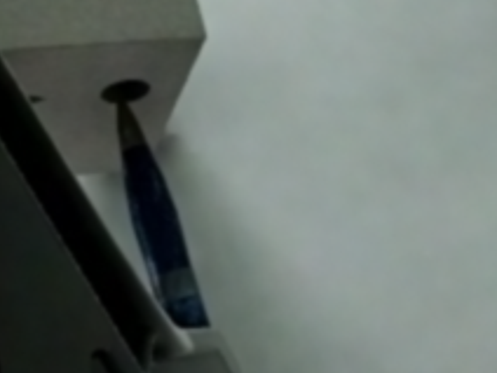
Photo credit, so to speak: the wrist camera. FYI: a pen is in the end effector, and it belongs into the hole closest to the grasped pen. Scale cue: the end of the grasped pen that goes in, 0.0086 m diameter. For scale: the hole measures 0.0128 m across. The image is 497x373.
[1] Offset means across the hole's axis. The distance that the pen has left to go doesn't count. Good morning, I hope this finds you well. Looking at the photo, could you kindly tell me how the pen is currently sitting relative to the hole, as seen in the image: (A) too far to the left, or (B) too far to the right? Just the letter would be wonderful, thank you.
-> A
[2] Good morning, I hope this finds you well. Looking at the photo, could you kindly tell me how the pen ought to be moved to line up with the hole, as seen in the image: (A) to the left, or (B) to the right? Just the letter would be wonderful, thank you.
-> B
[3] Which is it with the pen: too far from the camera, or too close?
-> Too far from the camera, 3.7 mm.
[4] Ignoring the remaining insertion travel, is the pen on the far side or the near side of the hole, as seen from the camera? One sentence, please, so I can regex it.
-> It is on the far side.
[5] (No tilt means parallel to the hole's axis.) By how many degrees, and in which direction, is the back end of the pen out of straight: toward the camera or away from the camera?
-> 4.1°, away from the camera
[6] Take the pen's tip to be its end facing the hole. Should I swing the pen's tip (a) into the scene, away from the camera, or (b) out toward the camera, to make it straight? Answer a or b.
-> a
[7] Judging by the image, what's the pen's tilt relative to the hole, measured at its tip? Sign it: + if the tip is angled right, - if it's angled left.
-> -5.8°
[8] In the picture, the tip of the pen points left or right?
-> left
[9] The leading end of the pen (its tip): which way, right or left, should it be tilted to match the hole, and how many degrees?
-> Right, 5.8°
